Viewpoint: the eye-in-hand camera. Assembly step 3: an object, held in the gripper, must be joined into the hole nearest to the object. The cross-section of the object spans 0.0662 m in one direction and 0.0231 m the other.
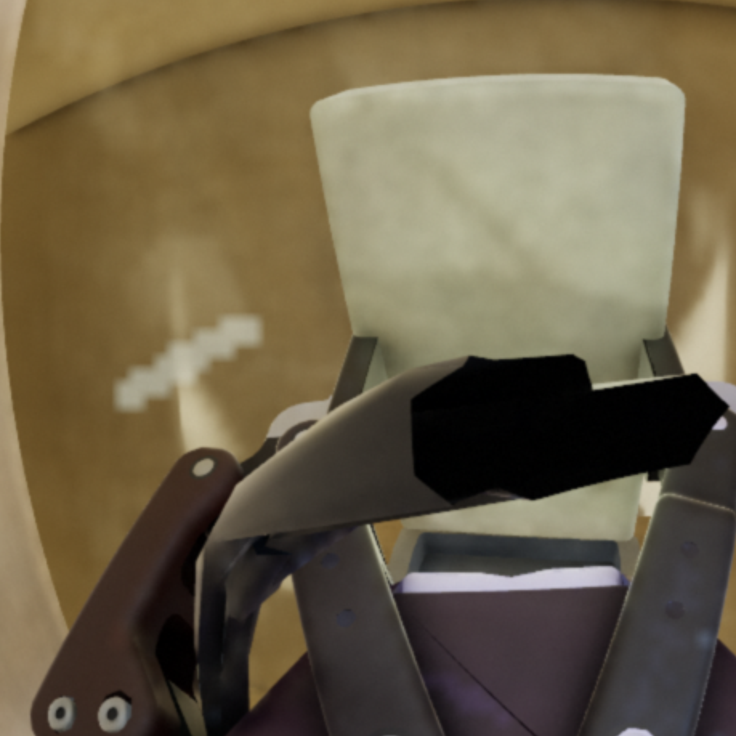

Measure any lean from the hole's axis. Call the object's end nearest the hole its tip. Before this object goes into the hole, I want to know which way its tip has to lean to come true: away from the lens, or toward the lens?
Toward the lens
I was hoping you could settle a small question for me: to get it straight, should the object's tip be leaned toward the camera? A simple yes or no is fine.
Yes
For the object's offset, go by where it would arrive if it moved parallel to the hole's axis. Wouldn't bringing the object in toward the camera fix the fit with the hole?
Yes
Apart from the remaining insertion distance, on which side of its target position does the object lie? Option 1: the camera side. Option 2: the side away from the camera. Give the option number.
2
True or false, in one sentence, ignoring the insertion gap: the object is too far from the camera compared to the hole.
True, it is too far from the camera.
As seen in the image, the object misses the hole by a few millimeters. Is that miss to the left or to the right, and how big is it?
To the right, 2.4 mm
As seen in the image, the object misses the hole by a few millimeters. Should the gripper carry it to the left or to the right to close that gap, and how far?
To the left, 2.4 mm
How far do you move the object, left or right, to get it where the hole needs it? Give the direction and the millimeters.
2.4 mm left
